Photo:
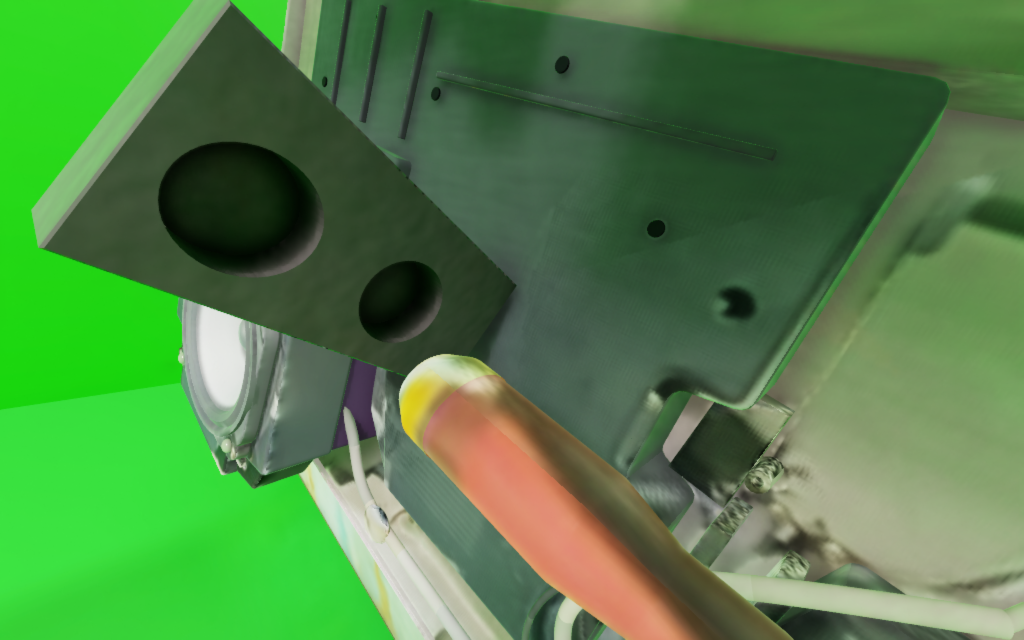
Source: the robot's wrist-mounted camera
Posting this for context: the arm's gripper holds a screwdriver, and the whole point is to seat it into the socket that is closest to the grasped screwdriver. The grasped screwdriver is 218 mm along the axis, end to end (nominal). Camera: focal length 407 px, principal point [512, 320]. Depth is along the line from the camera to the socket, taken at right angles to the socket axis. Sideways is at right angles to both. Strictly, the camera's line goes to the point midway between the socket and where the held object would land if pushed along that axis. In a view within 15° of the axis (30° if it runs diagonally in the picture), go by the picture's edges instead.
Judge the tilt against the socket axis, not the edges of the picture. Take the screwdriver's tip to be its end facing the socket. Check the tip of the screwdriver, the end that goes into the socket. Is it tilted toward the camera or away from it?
Toward the camera
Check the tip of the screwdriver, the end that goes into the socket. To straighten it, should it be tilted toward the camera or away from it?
Away from it
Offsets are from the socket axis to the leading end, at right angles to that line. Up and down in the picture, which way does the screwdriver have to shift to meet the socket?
Up
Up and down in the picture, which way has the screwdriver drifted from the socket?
Down
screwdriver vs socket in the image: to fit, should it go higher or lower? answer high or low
high
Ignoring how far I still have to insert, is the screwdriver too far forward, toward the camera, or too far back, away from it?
It's too far forward.
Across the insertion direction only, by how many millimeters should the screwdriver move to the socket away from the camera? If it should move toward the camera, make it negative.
+1 mm
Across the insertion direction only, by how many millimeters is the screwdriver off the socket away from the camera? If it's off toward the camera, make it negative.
-1 mm
